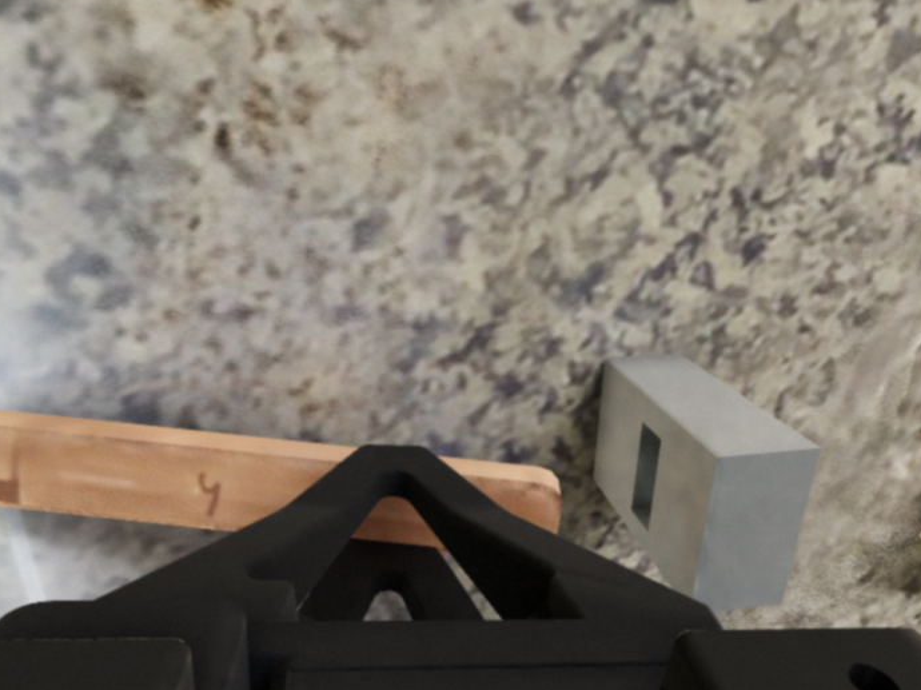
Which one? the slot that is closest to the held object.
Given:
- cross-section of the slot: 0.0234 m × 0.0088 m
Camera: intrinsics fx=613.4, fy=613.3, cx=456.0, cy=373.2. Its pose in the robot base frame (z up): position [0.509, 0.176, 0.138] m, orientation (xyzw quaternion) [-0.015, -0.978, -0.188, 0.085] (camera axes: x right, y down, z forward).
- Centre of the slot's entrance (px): [645, 477]
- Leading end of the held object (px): [556, 518]
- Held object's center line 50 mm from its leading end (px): [323, 493]
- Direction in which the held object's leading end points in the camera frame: [0.99, 0.10, -0.02]
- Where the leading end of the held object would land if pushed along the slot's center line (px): [656, 507]
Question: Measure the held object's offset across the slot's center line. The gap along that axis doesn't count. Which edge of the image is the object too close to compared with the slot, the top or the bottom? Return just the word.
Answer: bottom
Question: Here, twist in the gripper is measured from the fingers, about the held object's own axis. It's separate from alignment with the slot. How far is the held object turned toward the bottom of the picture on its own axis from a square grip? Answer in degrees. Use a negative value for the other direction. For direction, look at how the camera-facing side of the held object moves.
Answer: 1.1
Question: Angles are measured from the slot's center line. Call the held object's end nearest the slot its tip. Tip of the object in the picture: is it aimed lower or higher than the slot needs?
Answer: lower
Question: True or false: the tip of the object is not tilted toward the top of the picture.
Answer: True
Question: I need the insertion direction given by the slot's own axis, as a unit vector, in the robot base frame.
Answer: [-1.00, 0.00, 0.00]
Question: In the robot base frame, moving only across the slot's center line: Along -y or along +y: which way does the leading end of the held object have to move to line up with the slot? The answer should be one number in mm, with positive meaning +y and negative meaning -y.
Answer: -4.0
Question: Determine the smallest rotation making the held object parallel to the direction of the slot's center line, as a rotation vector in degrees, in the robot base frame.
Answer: [0, -13, 5]
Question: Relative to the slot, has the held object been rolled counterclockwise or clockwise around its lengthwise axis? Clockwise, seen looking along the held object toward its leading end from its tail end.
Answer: Clockwise
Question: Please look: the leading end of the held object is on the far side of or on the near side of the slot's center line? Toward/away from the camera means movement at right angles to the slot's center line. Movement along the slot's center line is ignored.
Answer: Near side
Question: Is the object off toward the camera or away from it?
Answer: toward
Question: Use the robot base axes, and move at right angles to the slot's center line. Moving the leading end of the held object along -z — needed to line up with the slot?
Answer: Yes
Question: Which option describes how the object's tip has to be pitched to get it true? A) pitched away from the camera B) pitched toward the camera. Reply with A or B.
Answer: A
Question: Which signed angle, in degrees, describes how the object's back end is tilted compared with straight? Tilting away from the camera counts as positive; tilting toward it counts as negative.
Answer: +7.9°
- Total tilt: 14.0°
